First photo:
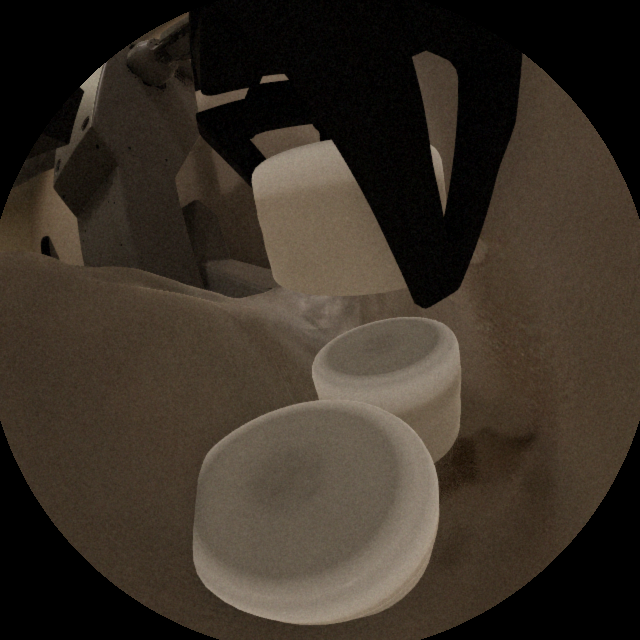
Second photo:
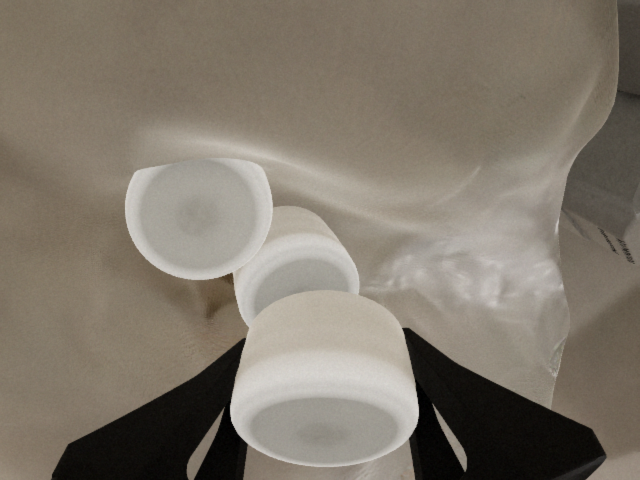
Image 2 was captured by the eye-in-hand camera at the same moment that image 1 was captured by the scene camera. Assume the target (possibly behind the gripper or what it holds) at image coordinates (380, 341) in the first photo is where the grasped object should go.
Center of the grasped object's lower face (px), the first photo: (357,255)
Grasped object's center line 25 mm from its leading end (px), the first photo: (347,174)
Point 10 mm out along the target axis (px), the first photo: (374,314)
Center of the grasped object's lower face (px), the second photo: (325,353)
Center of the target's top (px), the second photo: (304,301)
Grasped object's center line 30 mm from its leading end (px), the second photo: (324,431)
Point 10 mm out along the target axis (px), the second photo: (310,317)
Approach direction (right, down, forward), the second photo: [-0.30, -0.44, 0.85]
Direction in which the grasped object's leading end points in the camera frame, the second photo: [0.03, -0.47, 0.88]
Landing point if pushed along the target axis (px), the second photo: (302,301)
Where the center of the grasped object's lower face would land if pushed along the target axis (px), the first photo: (380,342)
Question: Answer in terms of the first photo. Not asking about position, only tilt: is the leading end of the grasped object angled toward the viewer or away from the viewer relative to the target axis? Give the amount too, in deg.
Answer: Away, 17°
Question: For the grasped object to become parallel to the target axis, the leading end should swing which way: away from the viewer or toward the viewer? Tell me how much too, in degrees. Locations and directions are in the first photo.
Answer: Toward, 17°
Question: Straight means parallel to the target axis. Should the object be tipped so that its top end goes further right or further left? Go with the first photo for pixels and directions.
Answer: left
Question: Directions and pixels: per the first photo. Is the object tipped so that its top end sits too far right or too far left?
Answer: right
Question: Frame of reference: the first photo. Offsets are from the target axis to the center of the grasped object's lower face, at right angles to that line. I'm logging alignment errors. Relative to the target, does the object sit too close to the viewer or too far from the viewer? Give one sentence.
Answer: It sits too close to the viewer.
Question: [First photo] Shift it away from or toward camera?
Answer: Away
